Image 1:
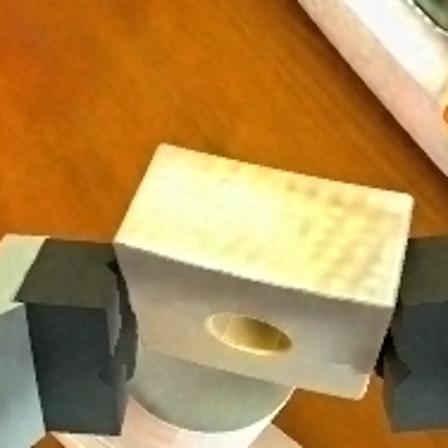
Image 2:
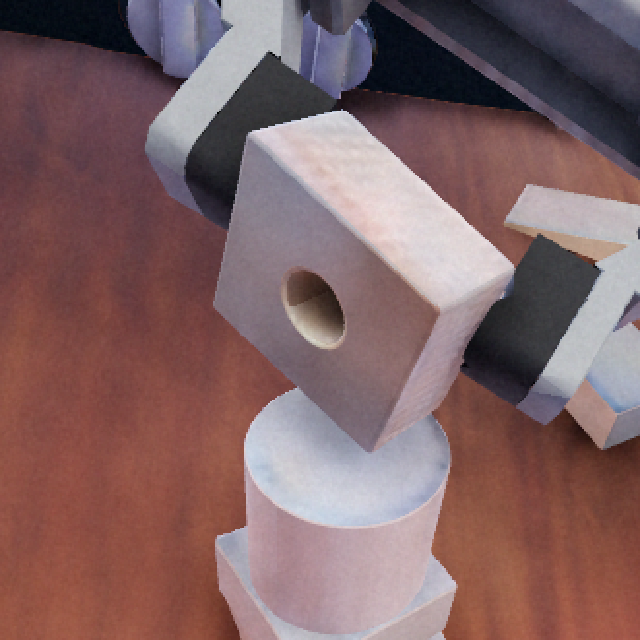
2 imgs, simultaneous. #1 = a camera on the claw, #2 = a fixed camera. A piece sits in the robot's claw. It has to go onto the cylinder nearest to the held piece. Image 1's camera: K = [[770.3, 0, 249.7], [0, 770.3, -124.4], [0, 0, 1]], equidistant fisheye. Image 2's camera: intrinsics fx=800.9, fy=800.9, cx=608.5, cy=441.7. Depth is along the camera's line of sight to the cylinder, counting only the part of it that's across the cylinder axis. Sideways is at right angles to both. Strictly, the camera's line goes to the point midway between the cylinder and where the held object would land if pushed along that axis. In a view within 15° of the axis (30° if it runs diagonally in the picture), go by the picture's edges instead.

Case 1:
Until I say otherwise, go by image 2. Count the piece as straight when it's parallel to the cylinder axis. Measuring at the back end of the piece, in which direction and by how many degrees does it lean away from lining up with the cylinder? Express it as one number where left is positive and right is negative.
-11°

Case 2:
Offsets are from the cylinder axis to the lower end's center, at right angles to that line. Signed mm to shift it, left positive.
-3.9 mm

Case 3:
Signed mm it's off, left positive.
3.9 mm

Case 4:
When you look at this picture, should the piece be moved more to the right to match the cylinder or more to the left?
right

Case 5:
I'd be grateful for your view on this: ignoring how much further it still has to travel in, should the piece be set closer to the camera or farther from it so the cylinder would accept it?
closer

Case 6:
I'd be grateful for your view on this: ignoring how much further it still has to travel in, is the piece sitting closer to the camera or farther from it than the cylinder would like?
farther

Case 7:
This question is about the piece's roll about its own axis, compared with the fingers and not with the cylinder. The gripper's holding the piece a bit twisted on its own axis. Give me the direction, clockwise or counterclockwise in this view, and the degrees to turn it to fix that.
Counterclockwise, 16°

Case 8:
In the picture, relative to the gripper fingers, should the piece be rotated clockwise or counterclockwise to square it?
It should be rotated counterclockwise.

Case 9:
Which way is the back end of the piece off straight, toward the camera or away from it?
Toward the camera, by 6°.

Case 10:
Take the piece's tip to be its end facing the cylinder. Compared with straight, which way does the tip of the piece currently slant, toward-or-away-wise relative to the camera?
Away from the camera
